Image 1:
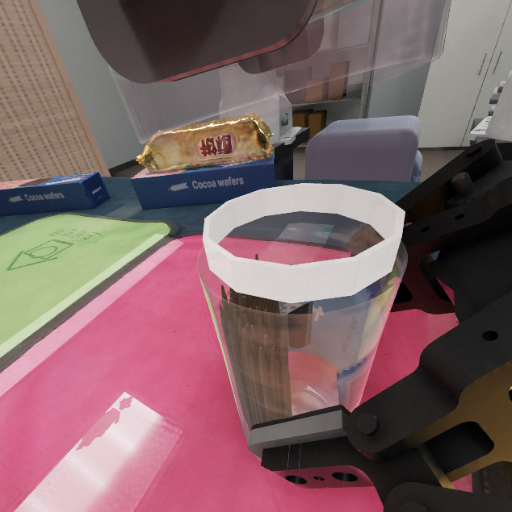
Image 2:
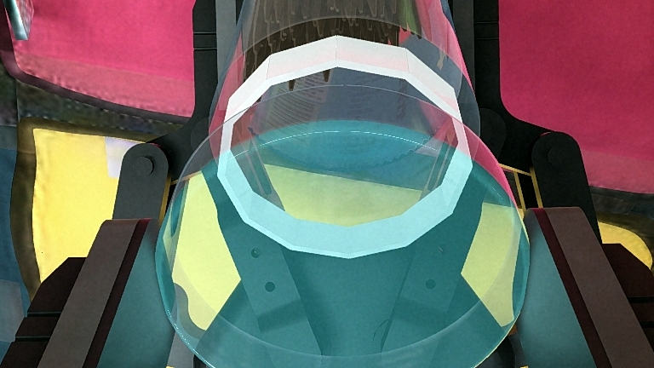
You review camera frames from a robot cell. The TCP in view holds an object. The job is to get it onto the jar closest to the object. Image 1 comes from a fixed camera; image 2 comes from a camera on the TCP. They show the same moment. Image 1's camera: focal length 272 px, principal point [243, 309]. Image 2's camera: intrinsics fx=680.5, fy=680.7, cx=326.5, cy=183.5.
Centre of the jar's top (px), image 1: [297, 214]
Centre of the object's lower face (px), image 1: [273, 103]
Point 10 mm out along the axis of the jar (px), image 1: [297, 171]
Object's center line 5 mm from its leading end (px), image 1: [269, 70]
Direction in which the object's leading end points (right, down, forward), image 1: [0.24, 0.76, 0.61]
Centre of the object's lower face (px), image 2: [341, 239]
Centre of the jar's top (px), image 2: [343, 171]
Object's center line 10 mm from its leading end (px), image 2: [342, 281]
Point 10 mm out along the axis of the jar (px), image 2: [343, 207]
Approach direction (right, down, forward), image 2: [0.02, -0.65, 0.76]
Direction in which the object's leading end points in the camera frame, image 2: [0.01, -0.55, 0.84]
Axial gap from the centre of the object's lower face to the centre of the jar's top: 22.8 mm
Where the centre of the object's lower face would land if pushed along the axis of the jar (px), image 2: [342, 152]
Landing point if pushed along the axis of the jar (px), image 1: [278, 215]
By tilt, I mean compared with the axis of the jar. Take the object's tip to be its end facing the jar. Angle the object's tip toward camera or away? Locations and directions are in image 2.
toward
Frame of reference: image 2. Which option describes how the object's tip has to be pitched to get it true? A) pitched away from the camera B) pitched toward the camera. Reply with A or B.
B
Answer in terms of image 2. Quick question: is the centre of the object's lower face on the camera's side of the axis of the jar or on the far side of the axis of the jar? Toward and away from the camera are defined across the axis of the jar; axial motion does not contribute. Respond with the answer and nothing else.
Camera's side
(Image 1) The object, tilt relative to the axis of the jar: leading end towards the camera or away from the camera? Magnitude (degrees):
Towards, 2 deg
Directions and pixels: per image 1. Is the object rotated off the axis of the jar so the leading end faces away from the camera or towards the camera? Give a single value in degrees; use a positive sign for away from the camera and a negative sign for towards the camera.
-2
